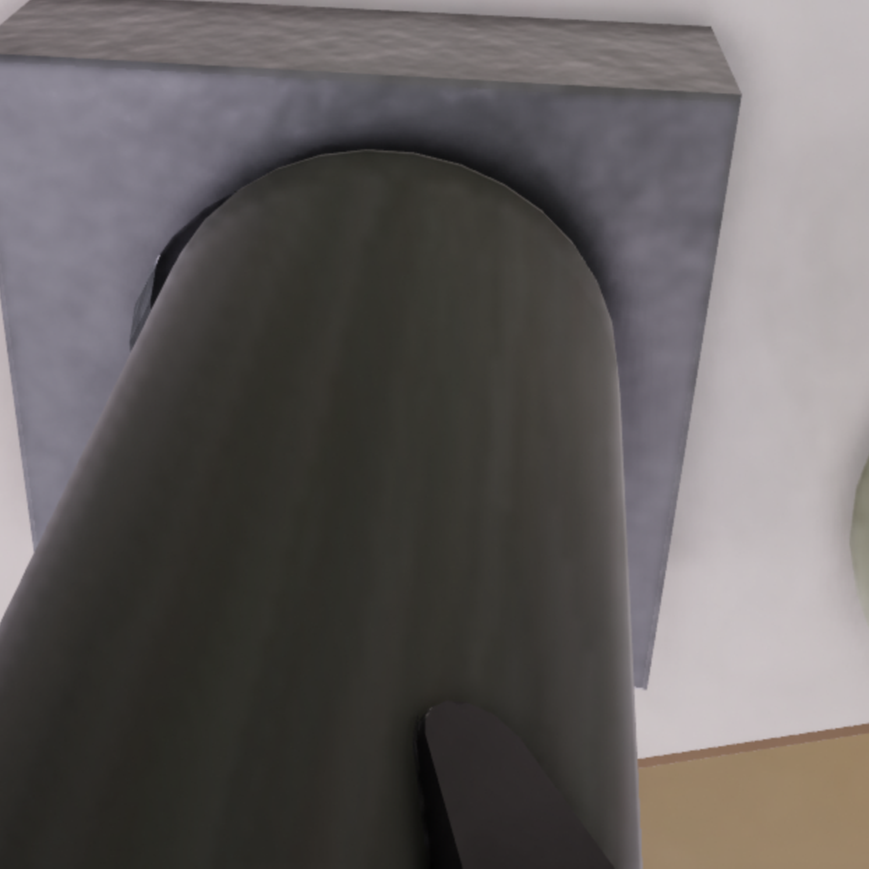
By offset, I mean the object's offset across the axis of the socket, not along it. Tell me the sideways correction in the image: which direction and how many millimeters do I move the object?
Left, 2.8 mm
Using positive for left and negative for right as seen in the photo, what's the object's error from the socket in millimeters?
-2.8 mm
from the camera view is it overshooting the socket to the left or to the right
to the right
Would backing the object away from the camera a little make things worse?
No
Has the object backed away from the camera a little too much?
No
